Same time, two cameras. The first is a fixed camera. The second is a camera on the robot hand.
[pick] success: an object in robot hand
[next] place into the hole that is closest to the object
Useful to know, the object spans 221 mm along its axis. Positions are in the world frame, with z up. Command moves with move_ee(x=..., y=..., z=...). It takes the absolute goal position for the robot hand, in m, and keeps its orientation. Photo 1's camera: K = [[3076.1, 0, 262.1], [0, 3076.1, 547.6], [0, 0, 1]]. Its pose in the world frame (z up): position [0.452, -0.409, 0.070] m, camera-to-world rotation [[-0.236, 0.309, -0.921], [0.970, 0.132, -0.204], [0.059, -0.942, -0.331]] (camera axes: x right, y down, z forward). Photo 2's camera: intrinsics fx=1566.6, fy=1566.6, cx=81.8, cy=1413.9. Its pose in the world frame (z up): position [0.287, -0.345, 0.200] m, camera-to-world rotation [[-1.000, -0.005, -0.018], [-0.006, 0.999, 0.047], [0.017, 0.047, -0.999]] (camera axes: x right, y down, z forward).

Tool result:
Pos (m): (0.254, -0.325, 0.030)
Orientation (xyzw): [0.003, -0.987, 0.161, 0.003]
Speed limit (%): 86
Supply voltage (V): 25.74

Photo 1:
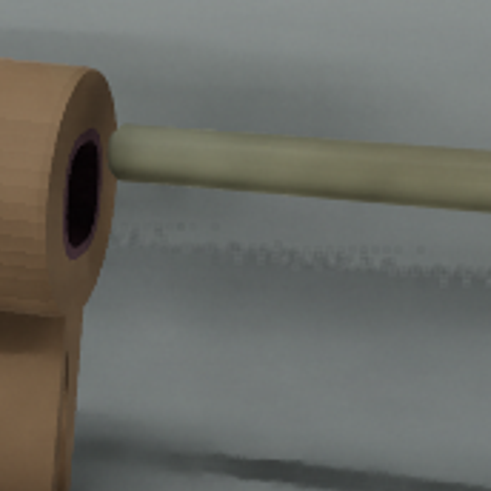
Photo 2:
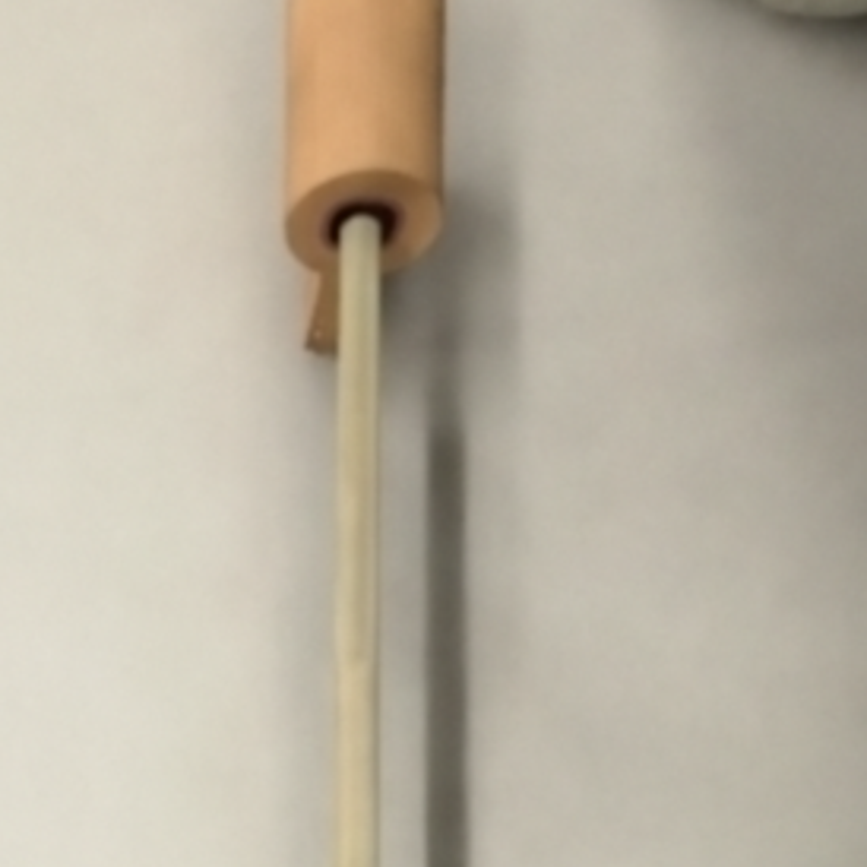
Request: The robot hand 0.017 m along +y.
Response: move_ee(x=0.254, y=-0.308, z=0.030)
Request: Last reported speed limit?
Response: 86%
